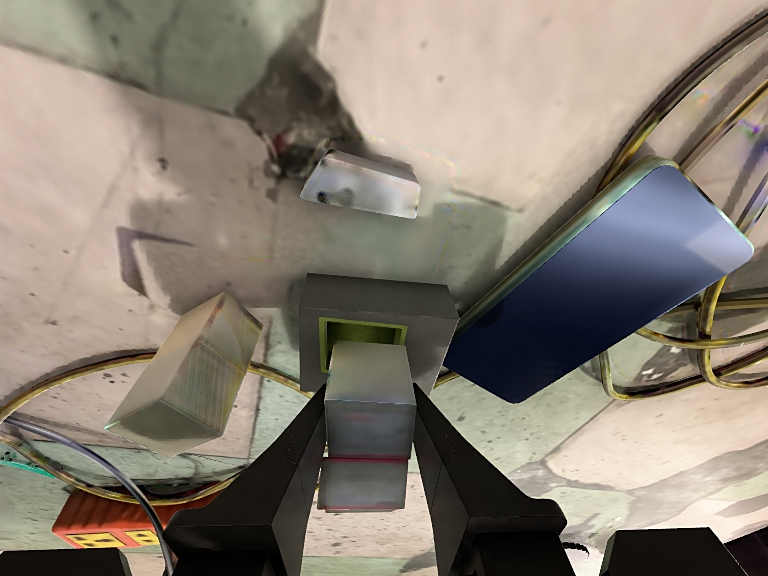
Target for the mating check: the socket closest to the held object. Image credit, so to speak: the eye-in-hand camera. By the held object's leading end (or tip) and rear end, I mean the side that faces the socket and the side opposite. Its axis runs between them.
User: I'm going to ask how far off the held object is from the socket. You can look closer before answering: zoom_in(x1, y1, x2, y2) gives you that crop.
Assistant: zoom_in(280, 310, 490, 520)
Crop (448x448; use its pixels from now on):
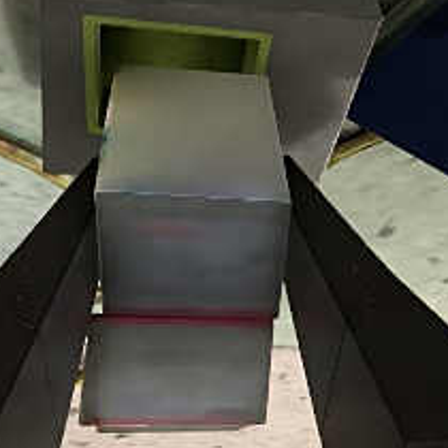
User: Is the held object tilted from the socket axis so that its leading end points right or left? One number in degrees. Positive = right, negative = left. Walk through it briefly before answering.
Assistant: Leading end at [190, 123]
30 mm back along its center line: [190, 212]
If it were straight, that would be at [194, 231]
The difference has a component of 3.1 px left
At about 4.61 px/mm, that's 3.1 / 4.61 = 0.7 mm
Its rear end leans asin(0.7 / 30) = 1° that way, so its leading end points right
So: 1
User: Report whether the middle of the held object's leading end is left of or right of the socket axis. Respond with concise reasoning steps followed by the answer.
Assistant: Leading end at [190, 123], socket at [174, 83]
Gap along the axis ≈ 11.4 mm
Pushed straight in, it lands at [189, 89]
Its miss has a component of 15.7 px right
Scale that way ≈ 3.74 px/mm
Offset = 15.7 / 3.74 = 4.2 mm
So: right
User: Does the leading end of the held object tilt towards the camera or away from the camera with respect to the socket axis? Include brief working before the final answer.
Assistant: If it were straight, the held object would be seen about 50° from end-on
It's seen about 38° from end-on
Its rear end leans 50 - 38 = 12° towards the camera, so its leading end points away from the camera
So: away
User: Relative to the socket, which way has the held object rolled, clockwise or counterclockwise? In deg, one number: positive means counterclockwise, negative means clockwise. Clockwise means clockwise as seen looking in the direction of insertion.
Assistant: 3
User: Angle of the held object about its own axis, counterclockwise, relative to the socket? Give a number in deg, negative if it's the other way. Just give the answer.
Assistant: 3
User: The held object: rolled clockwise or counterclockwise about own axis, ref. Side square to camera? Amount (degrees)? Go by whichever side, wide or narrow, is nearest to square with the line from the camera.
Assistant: 3° clockwise
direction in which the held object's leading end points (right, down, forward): [-0.04, -0.41, 0.91]
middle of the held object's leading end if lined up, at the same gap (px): [174, 116]
